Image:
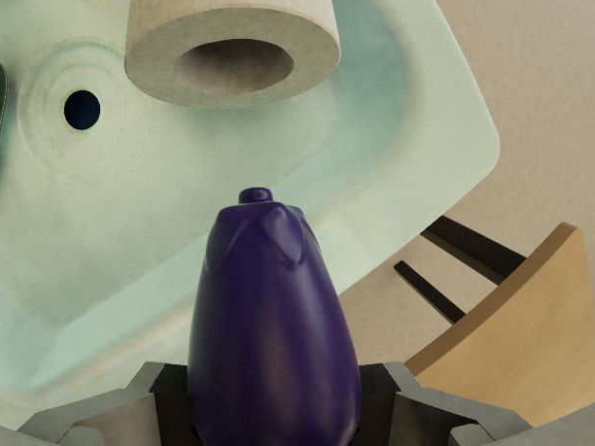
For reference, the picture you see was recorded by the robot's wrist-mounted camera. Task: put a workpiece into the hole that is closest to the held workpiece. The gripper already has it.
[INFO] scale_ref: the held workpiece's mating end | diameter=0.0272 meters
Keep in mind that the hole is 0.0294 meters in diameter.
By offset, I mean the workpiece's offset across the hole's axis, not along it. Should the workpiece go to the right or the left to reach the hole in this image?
The left
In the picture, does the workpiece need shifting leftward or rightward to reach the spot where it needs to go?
It needs shifting leftward.
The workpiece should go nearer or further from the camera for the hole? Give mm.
Further, 3.0 mm.
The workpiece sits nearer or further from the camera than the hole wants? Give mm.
Nearer, 3.0 mm.
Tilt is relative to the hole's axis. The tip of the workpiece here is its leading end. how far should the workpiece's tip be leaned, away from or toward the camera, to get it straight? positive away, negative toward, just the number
-3°
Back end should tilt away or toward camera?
away
